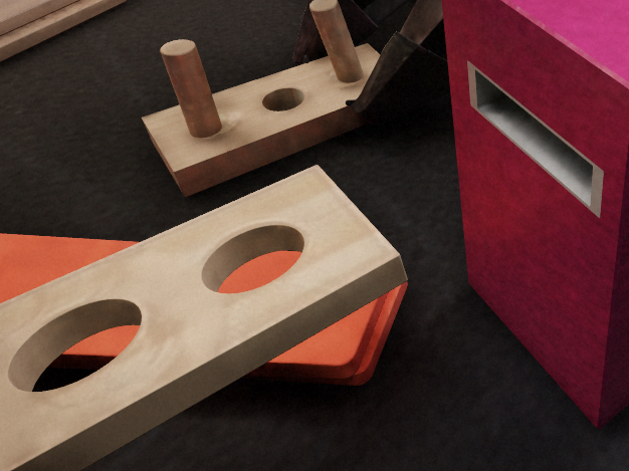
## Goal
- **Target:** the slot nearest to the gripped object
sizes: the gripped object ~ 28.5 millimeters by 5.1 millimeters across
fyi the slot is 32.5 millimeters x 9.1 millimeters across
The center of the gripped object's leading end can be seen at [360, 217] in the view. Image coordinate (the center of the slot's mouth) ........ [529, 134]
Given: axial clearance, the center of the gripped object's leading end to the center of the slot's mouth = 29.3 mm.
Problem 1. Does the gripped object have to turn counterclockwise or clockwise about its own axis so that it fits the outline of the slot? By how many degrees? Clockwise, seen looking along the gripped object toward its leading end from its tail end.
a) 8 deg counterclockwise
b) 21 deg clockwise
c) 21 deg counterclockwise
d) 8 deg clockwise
d
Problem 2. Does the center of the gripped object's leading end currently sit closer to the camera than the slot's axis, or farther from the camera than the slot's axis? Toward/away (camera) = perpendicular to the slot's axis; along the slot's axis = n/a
Farther
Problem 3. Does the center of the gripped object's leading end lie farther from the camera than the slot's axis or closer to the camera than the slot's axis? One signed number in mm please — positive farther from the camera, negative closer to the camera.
4
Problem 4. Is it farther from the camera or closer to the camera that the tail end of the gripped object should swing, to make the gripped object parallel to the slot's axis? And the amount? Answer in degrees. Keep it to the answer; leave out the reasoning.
2 deg closer
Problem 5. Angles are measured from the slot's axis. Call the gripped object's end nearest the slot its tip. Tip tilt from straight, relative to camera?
2° toward the camera.
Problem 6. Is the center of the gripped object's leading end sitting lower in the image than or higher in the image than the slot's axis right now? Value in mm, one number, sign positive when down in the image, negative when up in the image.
0
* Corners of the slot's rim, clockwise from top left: [474, 69], [592, 165], [590, 207], [477, 108]
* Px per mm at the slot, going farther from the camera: 2.7
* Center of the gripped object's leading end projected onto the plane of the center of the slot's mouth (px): [521, 139]
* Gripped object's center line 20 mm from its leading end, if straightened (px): [214, 288]
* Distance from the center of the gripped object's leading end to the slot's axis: 4 mm
